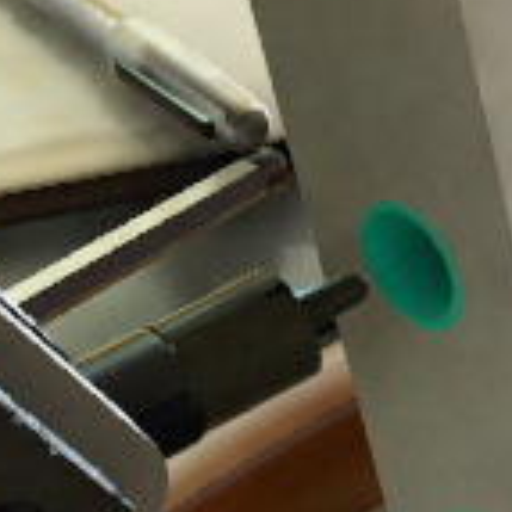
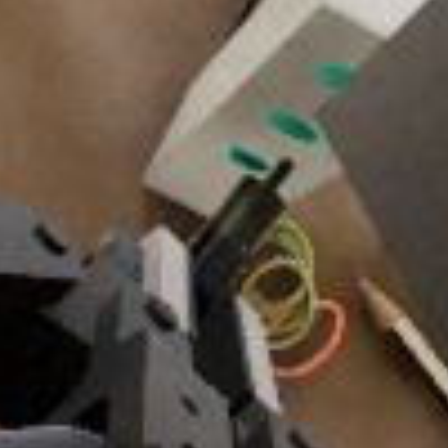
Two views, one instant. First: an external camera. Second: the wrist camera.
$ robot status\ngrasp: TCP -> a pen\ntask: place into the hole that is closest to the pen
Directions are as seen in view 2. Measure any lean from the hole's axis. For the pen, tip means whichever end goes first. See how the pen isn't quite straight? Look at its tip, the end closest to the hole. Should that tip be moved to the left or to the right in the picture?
Left
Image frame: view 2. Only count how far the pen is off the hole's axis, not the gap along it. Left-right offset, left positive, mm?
-2.3 mm
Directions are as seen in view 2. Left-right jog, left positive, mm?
2.3 mm
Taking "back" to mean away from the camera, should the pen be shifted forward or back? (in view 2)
back
